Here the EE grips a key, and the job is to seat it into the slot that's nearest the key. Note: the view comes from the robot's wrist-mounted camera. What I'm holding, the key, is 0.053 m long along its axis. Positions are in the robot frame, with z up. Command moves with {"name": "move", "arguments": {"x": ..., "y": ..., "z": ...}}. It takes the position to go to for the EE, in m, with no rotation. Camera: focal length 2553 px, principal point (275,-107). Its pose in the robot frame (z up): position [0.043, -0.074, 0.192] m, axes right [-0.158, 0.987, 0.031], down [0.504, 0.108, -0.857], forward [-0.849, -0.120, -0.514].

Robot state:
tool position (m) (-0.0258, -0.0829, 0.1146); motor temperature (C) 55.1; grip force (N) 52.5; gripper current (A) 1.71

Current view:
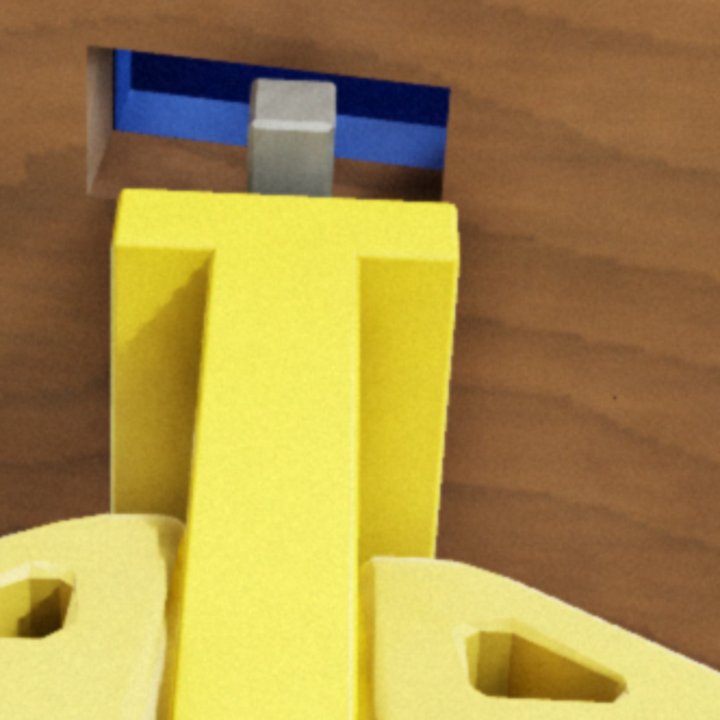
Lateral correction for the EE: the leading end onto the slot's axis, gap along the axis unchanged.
{"name": "move", "arguments": {"x": -0.0258, "y": -0.0847, "z": 0.1161}}
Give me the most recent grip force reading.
52.5 N
